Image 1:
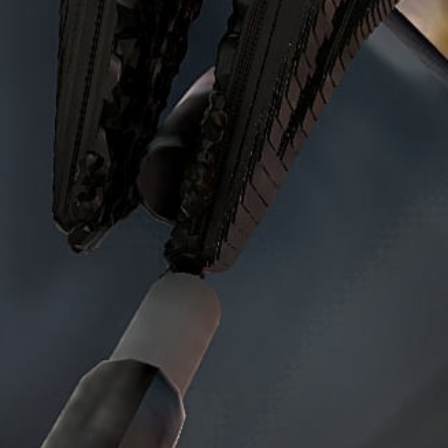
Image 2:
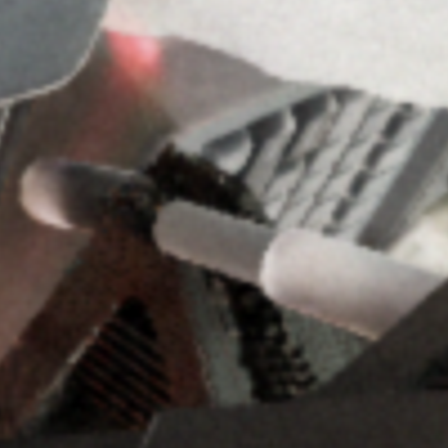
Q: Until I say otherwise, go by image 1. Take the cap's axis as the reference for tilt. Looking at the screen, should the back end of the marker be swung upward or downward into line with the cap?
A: downward
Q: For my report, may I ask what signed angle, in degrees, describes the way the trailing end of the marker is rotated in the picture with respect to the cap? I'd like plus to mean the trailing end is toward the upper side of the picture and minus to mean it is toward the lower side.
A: +2°
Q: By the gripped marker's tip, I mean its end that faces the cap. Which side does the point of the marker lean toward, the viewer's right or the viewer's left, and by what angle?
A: The viewer's left, 4°
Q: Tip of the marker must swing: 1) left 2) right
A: 2
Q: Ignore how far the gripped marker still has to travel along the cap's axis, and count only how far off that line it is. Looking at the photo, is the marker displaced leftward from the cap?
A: No
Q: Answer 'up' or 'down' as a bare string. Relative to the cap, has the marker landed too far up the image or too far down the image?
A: down
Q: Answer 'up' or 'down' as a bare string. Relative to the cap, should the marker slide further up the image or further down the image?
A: up
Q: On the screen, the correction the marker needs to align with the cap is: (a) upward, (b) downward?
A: (a) upward
